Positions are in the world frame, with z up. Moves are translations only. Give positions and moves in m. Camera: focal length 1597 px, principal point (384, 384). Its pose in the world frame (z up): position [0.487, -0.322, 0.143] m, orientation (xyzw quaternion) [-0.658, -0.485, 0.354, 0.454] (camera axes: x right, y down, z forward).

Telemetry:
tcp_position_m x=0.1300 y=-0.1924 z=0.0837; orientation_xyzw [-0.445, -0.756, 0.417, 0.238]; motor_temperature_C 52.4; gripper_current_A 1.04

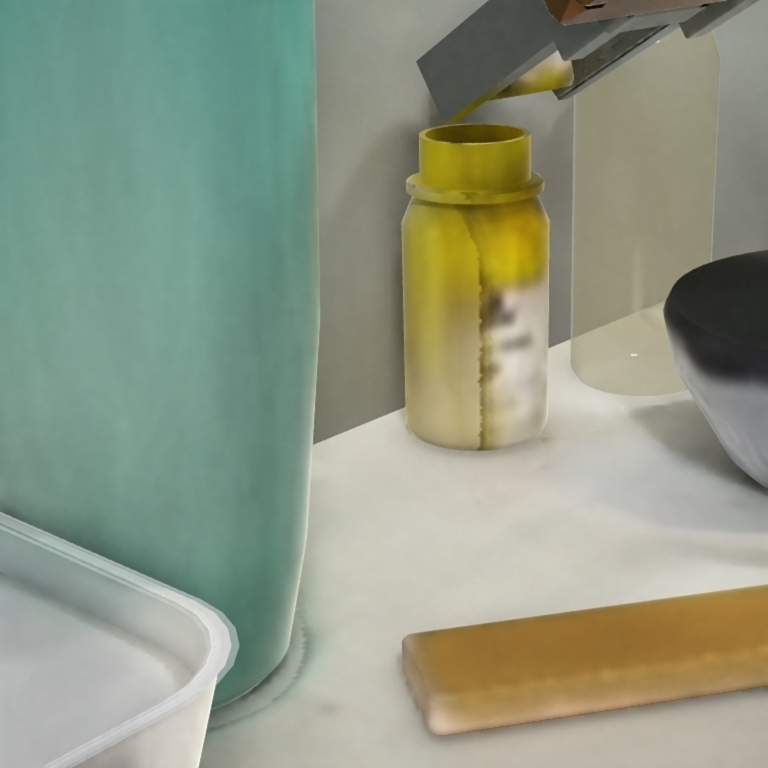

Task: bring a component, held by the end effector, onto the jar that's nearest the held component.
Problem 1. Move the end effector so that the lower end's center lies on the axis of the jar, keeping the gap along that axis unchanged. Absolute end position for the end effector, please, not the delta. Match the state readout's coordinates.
x=0.1357 y=-0.2028 z=0.0837
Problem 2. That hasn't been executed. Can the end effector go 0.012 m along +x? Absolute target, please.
x=0.1420 y=-0.1924 z=0.0837
